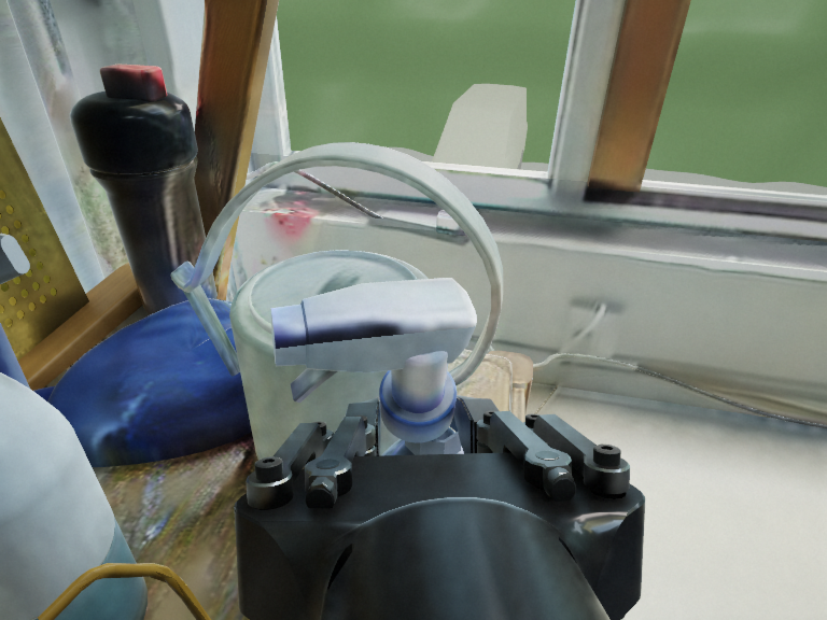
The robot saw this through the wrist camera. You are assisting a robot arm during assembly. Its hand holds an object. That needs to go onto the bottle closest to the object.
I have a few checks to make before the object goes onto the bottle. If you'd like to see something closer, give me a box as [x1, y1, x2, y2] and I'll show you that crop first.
[260, 170, 560, 470]
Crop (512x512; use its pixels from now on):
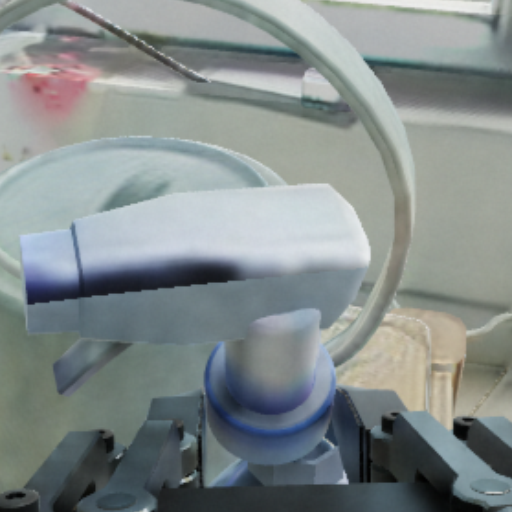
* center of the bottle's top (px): (298, 426)
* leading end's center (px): (268, 406)
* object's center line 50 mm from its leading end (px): (274, 291)
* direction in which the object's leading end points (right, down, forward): [-0.02, 0.63, 0.77]
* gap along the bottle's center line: 6.7 mm
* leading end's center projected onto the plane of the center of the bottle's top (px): (268, 425)
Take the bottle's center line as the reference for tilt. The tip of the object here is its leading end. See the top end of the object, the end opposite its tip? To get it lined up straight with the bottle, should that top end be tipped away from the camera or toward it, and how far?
Away from the camera, 17 degrees.
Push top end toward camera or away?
away
